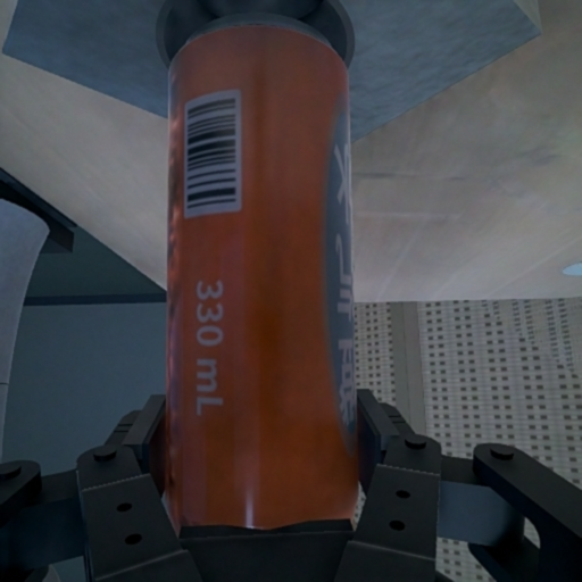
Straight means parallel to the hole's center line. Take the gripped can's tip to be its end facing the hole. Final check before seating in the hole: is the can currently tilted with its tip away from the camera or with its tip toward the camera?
It is tilted with its tip 9° toward the camera.
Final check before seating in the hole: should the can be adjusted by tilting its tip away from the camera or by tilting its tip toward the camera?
It should be adjusted by tilting its tip 9° away from the camera.
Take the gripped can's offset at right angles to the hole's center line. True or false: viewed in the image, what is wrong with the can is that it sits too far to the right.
True
